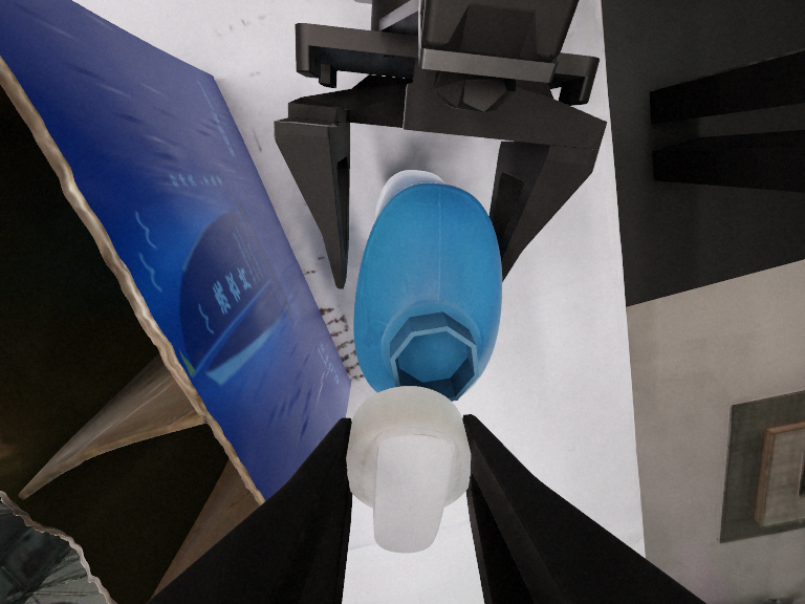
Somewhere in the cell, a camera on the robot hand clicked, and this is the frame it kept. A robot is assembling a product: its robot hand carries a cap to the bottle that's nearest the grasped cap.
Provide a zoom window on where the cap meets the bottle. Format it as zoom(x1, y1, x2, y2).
zoom(270, 270, 590, 590)
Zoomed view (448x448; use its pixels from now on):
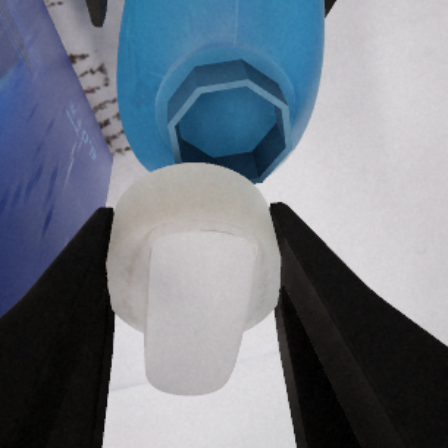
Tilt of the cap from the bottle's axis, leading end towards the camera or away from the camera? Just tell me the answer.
towards
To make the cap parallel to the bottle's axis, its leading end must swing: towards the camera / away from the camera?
away
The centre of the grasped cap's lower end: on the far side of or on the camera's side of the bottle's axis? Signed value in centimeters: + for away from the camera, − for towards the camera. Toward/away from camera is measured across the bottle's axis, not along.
1.36
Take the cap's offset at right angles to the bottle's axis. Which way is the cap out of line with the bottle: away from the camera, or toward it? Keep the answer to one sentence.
It is out of line away from the camera.
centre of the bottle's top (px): (231, 137)
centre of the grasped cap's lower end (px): (191, 225)
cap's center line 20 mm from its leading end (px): (195, 314)
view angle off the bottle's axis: 31.0 degrees
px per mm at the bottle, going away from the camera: 4.2
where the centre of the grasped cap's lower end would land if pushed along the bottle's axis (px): (190, 197)
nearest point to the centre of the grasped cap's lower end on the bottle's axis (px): (236, 161)
